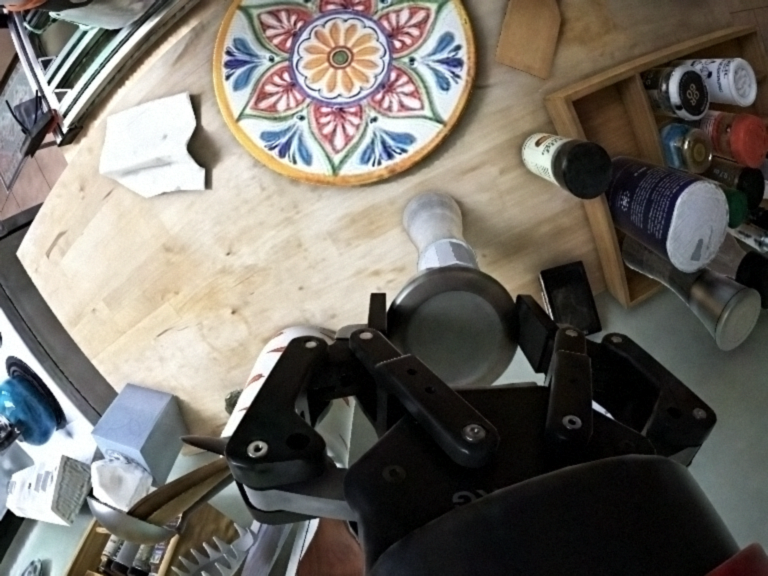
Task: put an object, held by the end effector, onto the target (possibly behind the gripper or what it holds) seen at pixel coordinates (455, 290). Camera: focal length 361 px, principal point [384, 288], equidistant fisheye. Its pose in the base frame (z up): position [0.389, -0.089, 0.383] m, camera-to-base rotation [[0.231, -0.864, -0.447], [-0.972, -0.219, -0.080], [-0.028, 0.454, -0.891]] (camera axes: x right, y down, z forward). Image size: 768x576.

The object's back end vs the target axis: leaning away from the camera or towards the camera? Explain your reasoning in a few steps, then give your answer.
If it were straight, the object would be seen about 30° from end-on
It's seen about 16° from end-on
Its back end leans 30 - 16 = 14° towards the camera, so its leading end points away from the camera
Final answer: towards

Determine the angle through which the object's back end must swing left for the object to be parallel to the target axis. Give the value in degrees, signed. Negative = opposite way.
5

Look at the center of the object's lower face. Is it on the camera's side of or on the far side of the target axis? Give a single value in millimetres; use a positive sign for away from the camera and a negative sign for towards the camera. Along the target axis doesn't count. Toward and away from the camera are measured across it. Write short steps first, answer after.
Leading end at [436, 305], target at [455, 290]
Gap along the axis ≈ 22.7 mm
Pushed straight on, it lands at [433, 288]
Its miss has a component of 7.3 px towards the camera
Scale that way ≈ 1.31 px/mm
Offset = 7.3 / 1.31 = 5.6 mm
Final answer: -5.6

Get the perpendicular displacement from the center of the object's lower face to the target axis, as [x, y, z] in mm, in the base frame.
[2.4, -15.0, 0.0]

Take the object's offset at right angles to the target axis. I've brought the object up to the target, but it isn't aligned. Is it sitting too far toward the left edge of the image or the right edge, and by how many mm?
The left edge, 14.1 mm

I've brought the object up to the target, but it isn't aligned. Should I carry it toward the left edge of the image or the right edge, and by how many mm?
The right edge, 14.1 mm

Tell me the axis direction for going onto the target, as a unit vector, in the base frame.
[0.00, 0.00, -1.00]

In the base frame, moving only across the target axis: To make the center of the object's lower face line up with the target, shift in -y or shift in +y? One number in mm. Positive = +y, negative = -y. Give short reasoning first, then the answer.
Move right ≈ 14.1 mm, along [0.51, -0.86, 0.00]
Move away from the camera ≈ 5.6 mm, along [-0.86, -0.51, 0.00]
y: 14.1 × -0.86 + 5.6 × -0.51 = -15.0 mm
Final answer: -15.0
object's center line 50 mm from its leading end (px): [450, 330]
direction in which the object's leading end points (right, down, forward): [0.01, -0.20, 0.98]
